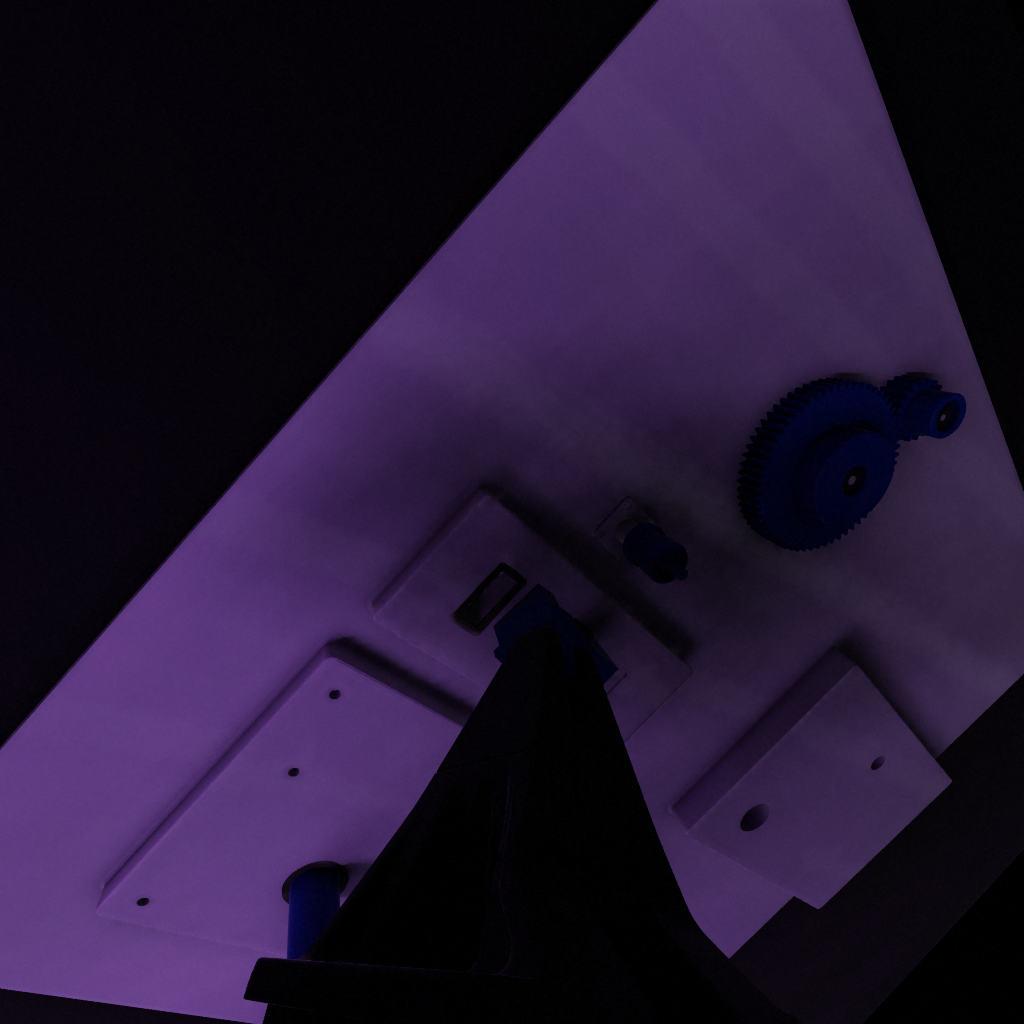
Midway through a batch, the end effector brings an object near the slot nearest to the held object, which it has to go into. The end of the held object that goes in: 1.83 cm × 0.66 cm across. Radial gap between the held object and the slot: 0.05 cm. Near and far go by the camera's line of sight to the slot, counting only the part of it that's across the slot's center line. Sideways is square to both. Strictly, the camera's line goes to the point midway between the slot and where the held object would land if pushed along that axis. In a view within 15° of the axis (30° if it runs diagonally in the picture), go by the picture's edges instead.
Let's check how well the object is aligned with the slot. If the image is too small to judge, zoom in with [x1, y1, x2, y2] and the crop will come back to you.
[410, 490, 590, 670]
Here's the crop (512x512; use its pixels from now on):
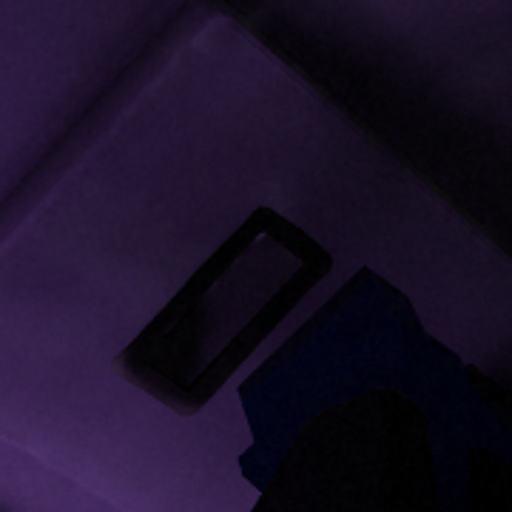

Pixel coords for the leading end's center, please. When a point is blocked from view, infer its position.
[321, 342]

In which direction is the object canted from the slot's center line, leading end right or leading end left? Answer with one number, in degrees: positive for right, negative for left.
6

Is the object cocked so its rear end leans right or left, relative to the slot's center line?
left

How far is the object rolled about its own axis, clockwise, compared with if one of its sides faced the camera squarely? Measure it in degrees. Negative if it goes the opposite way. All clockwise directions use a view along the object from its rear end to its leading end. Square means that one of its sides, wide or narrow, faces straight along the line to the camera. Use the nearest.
-27

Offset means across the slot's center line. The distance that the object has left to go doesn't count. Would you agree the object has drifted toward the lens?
Yes

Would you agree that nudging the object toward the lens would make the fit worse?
Yes

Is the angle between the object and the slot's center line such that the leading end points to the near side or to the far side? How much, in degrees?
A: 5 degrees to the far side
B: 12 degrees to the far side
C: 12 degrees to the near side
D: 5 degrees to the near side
D

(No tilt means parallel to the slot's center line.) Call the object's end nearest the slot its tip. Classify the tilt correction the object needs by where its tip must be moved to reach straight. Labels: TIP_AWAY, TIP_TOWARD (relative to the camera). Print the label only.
TIP_AWAY

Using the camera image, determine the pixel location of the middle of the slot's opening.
[224, 312]

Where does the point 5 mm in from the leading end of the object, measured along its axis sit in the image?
[335, 375]

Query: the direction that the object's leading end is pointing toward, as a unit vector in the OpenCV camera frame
[-0.24, -0.48, 0.84]

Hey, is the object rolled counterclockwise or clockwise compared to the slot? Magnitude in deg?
2 degrees counterclockwise

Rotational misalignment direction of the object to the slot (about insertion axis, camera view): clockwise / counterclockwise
counterclockwise
